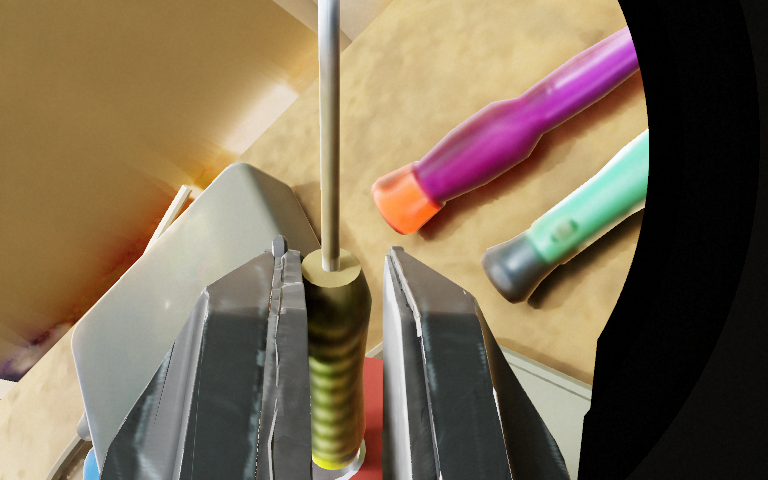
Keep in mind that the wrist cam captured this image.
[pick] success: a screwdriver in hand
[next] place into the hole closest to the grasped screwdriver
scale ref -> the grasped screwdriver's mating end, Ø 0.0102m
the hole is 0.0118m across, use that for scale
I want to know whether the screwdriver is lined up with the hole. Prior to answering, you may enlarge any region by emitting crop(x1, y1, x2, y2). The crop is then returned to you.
crop(210, 260, 430, 480)
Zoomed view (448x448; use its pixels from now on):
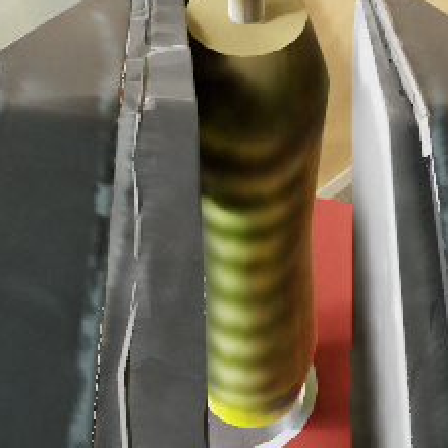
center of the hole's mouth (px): (232, 387)
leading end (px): (252, 384)
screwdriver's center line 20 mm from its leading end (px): (249, 220)
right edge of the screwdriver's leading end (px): (305, 380)
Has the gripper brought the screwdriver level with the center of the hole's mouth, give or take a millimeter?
yes
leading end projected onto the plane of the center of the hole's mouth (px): (252, 388)
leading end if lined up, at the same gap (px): (231, 384)
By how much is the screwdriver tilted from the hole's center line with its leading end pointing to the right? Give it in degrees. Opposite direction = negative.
-1.8
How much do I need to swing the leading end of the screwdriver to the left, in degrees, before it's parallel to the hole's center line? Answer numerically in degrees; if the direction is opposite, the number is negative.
-1.8
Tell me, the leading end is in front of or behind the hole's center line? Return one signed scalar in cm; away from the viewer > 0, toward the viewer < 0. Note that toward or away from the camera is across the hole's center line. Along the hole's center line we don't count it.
-0.02
